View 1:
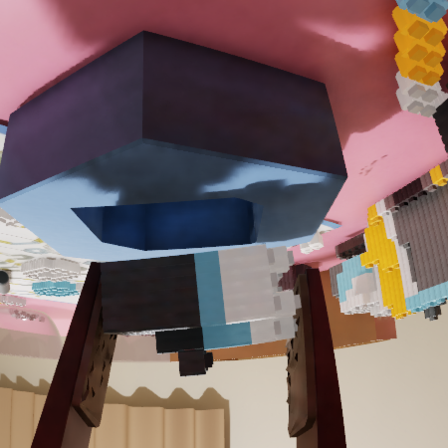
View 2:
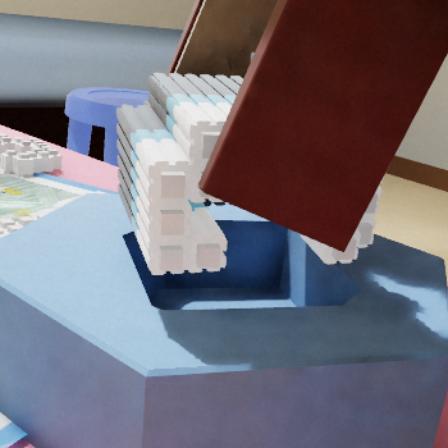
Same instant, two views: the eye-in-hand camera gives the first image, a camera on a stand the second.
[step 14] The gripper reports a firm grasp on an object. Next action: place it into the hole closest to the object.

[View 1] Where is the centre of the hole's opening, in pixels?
(175, 229)

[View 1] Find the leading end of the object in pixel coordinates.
(201, 266)

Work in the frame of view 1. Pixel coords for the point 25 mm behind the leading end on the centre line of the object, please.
(210, 355)

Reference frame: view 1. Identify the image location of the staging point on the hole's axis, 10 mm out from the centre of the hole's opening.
(175, 263)

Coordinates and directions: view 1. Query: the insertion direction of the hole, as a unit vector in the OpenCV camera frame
[0.00, -0.87, 0.50]

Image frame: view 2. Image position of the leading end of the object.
(237, 217)

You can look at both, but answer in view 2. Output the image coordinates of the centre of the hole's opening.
(234, 257)

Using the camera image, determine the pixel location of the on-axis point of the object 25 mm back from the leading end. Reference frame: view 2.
(246, 78)

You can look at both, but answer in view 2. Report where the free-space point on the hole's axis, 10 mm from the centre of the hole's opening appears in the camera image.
(240, 209)

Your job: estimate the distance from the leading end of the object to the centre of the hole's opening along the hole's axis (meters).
0.0105 m

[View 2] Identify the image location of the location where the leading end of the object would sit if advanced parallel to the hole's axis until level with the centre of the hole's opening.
(231, 270)

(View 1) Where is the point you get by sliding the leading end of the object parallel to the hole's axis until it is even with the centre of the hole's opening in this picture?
(200, 230)

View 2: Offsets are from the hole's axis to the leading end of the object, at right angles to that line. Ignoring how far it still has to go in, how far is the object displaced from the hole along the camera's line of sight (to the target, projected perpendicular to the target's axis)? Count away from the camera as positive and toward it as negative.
-7.4 mm

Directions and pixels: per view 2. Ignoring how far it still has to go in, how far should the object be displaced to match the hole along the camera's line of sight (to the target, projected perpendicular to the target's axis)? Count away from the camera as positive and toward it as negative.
+7.4 mm

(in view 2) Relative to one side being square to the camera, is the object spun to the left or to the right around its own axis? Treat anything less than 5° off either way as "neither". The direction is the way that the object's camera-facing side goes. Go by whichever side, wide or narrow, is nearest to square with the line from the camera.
Right

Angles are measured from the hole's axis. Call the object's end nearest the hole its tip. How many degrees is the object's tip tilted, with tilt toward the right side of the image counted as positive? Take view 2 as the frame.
2°

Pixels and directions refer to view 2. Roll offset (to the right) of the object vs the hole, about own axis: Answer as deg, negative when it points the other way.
0

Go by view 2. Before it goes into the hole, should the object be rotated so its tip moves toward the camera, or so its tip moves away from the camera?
It should be rotated so its tip moves toward the camera.

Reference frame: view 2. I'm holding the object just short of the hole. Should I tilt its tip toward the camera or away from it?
Toward the camera.

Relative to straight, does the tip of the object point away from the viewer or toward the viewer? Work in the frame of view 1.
toward

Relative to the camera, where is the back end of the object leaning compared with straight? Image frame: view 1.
Away from the camera
